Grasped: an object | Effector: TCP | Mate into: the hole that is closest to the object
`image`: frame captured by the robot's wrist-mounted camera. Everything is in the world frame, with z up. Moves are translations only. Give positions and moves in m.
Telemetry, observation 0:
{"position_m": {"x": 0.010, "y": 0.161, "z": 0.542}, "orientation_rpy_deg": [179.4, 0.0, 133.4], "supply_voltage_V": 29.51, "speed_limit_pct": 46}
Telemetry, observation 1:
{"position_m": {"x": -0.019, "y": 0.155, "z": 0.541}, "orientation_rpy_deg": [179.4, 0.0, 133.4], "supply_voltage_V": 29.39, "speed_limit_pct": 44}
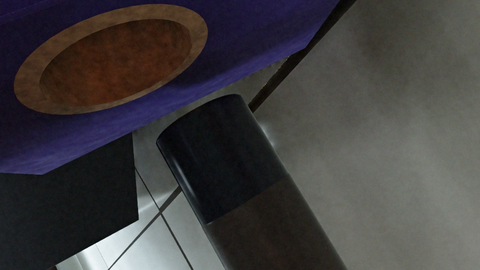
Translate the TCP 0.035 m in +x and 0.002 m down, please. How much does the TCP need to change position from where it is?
{"x": 0.035, "y": 0.000, "z": -0.002}

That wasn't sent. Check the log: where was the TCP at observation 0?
{"x": 0.010, "y": 0.161, "z": 0.542}

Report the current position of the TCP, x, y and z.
{"x": -0.019, "y": 0.155, "z": 0.541}
